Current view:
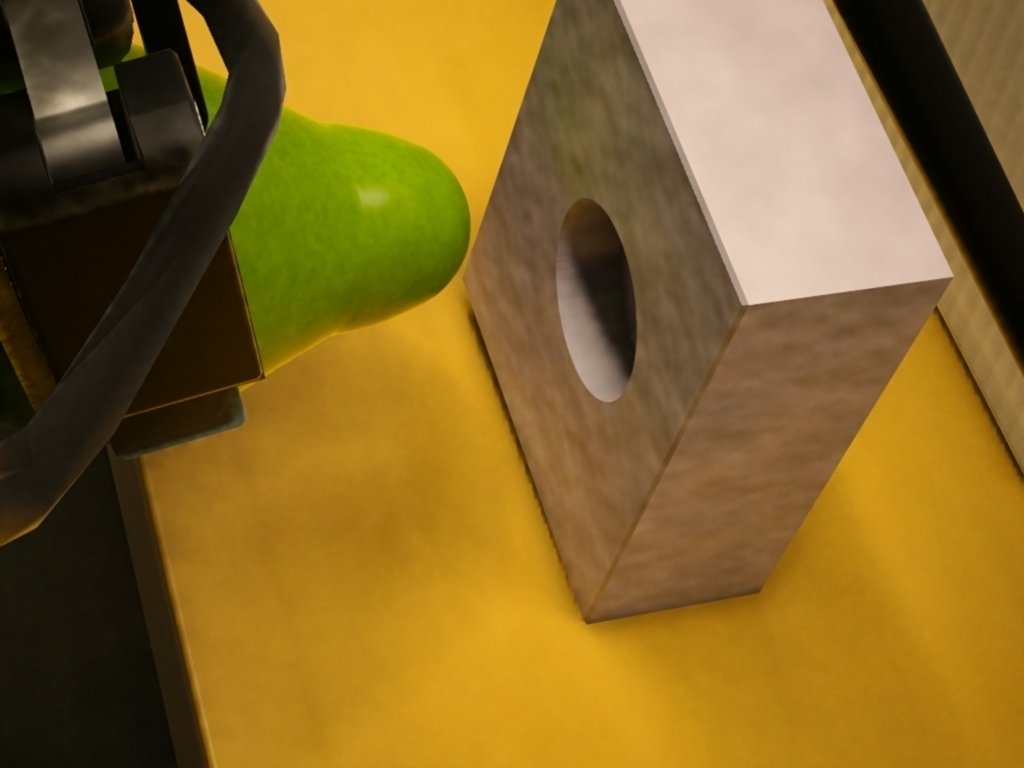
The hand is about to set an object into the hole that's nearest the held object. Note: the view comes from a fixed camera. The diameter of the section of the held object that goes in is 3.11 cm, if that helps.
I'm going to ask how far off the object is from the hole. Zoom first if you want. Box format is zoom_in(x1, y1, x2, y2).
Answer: zoom_in(90, 0, 700, 610)
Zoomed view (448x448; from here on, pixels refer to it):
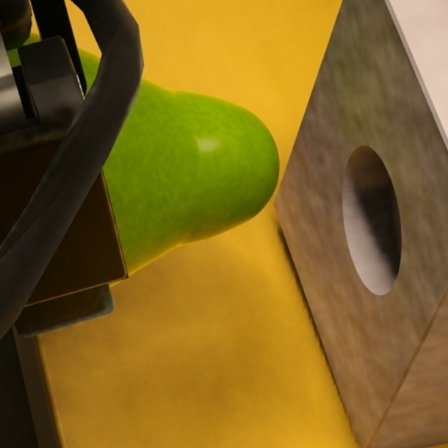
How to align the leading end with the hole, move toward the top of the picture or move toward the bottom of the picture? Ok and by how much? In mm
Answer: down, 17 mm
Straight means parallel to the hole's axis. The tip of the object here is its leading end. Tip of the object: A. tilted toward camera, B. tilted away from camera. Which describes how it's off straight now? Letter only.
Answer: B
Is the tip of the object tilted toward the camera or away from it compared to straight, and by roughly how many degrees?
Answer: Away from the camera, 4°
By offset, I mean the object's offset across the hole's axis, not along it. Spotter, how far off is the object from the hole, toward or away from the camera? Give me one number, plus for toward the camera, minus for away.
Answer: -18 mm
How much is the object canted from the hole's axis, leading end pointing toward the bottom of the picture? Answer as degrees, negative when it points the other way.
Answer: +3
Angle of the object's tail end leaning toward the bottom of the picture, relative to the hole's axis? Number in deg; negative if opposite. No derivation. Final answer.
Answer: -3
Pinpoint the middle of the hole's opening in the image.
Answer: (370, 220)
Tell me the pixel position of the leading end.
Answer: (272, 162)
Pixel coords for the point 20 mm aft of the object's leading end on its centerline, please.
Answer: (194, 166)
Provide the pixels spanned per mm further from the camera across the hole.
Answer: 1.6
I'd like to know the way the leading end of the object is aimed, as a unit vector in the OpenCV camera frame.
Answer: [0.91, -0.08, 0.41]
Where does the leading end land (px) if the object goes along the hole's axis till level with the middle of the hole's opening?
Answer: (334, 155)
